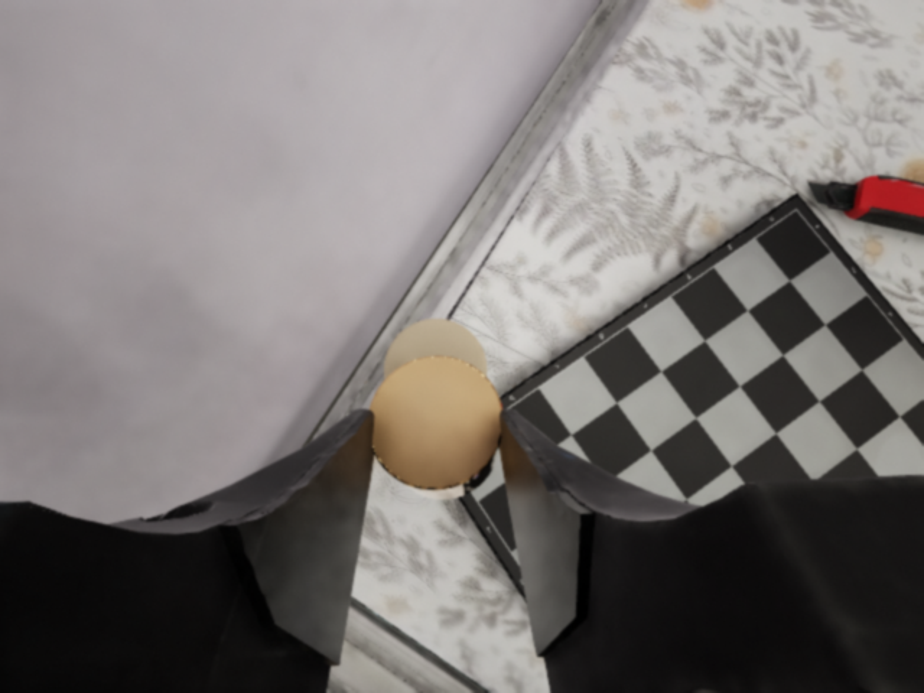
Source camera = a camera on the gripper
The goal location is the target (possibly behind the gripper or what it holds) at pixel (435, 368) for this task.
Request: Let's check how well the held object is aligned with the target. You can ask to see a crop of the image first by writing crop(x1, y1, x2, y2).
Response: crop(220, 160, 650, 590)
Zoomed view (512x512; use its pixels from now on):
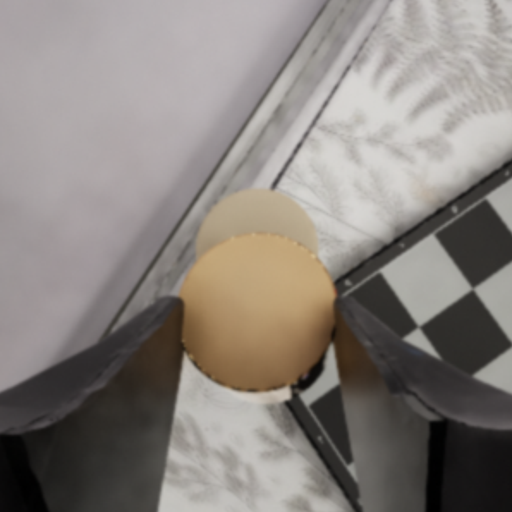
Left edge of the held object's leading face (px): [201, 334]
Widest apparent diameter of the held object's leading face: 134 px
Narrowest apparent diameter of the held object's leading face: 130 px
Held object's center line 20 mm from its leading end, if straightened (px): [264, 338]
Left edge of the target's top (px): [194, 248]
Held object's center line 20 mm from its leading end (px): [261, 320]
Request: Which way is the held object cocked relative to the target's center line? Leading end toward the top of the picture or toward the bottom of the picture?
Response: Down
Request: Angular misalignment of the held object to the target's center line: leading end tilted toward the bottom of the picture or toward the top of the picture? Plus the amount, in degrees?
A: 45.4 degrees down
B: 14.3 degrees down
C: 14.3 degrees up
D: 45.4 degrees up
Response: B
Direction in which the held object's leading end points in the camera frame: [0.04, 0.39, 0.92]
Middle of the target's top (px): [256, 248]
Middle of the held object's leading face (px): [267, 334]
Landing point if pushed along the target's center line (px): [268, 332]
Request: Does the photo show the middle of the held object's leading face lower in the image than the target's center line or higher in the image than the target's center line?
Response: Lower
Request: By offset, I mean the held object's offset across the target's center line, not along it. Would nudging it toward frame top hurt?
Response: No
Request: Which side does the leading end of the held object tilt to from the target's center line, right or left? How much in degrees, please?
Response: 2.1 degrees right
